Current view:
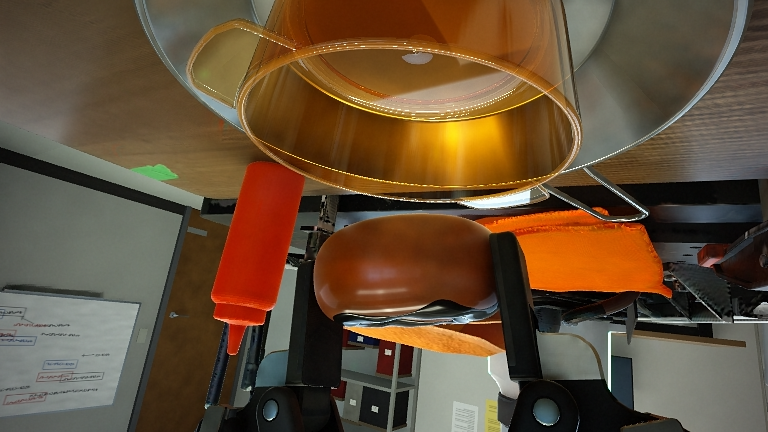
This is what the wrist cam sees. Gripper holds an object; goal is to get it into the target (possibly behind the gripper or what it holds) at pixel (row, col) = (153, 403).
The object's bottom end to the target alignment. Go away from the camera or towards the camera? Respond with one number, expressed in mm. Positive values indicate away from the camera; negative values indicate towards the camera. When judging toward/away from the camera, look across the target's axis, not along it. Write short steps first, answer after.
Leading end at (411, 233), target at (403, 153)
Gap along the axis ≈ 15.5 mm
Pushed straight in, it lands at (416, 188)
Its miss has a component of 33.1 px away from the camera
Scale that way ≈ 1.2 px/mm
Offset = 33.1 / 1.2 = 27.6 mm
=> -27.6
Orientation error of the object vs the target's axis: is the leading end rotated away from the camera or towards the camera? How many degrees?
away, 5°
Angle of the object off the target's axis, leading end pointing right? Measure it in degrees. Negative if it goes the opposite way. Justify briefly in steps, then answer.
Leading end at (411, 233)
20 mm back along its center line: (413, 295)
If it were straight, that would be at (404, 295)
The difference has a component of 8.4 px right
At about 3.22 px/mm, that's 8.4 / 3.22 = 2.6 mm
Its tail end leans asin(2.6 / 20) = 7° that way, so its leading end points left
=> -7
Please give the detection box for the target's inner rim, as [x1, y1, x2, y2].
[245, 50, 572, 201]
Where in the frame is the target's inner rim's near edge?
(408, 50)
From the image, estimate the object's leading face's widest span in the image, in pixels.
145 px
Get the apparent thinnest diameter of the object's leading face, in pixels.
43 px
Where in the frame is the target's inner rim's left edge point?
(254, 138)
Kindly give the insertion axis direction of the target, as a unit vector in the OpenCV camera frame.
[0.12, -0.96, 0.25]
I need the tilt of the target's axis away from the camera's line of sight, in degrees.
66°
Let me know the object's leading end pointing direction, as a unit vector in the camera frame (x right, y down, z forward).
[-0.01, -0.94, 0.33]
